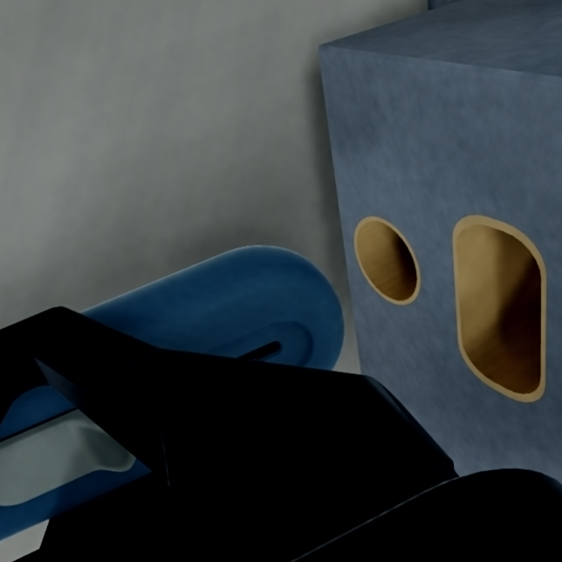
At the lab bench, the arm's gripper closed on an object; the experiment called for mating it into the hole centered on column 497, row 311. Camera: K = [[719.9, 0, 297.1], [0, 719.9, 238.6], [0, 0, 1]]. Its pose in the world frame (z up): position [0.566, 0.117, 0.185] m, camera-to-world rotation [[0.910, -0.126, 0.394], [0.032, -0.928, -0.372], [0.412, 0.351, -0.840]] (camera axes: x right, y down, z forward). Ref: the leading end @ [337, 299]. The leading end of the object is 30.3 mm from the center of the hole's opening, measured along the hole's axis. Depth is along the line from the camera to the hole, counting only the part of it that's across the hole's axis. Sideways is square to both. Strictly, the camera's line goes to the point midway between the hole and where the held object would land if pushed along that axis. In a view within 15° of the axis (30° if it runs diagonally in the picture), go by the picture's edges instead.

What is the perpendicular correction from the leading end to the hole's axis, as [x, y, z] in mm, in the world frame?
[4.7, -13.1, 9.4]

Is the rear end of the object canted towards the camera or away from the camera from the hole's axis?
away

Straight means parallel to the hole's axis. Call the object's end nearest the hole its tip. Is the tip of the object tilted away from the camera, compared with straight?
No

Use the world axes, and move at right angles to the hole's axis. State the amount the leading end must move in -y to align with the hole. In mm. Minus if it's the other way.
13

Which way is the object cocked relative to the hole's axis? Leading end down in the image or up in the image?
down

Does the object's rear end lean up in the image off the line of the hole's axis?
yes

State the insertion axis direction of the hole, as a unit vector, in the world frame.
[0.96, 0.19, -0.21]

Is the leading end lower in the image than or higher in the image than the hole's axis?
higher

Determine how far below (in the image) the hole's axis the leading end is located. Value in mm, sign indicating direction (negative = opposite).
-17
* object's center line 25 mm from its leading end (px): [203, 356]
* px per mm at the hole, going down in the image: 5.3
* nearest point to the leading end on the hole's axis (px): [382, 385]
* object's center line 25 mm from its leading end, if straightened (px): [215, 364]
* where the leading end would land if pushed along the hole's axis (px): [456, 234]
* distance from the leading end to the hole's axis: 17 mm
